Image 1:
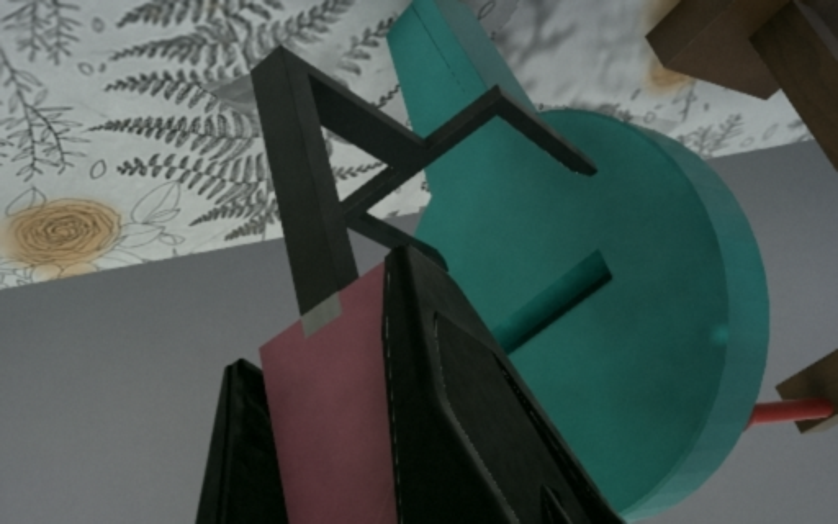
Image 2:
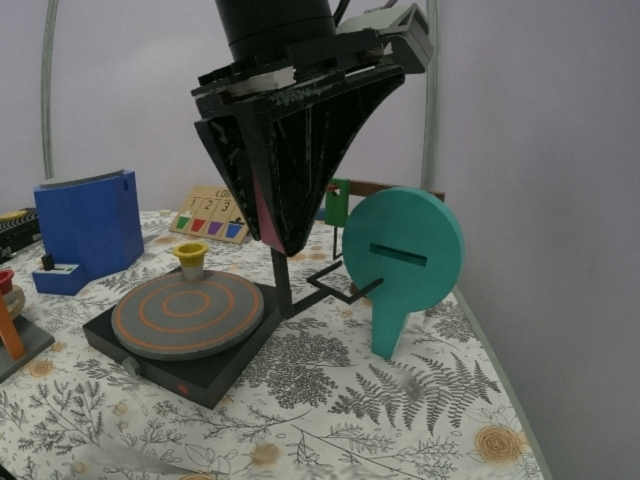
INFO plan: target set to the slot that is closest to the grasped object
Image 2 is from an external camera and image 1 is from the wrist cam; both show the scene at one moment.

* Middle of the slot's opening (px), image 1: [534, 316]
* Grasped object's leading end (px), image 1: [515, 220]
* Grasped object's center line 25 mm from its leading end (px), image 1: [451, 180]
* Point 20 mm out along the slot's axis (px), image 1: [480, 312]
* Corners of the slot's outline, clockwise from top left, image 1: [466, 349], [598, 248], [613, 278], [477, 378]
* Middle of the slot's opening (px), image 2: [397, 254]
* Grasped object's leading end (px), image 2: [361, 270]
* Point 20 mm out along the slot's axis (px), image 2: [388, 262]
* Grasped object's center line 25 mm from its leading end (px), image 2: [339, 283]
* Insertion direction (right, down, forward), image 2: [0.56, -0.26, 0.79]
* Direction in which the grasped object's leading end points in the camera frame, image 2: [0.73, -0.33, 0.61]
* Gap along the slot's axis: 22.2 mm
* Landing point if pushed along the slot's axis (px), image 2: [372, 261]
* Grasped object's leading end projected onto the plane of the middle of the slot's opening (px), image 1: [574, 230]

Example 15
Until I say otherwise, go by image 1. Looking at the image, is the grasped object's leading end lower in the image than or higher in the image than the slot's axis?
Higher

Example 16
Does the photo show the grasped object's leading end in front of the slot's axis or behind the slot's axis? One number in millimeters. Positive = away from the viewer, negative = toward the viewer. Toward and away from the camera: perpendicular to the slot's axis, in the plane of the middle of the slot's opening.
-9.5

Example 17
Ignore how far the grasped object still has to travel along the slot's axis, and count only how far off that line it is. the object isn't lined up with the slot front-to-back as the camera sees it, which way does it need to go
back, away from the camera

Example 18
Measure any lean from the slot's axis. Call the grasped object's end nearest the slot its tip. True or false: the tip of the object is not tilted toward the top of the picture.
True

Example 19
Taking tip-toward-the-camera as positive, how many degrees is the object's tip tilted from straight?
-6 degrees

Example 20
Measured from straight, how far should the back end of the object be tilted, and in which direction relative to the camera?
6°, away from the camera
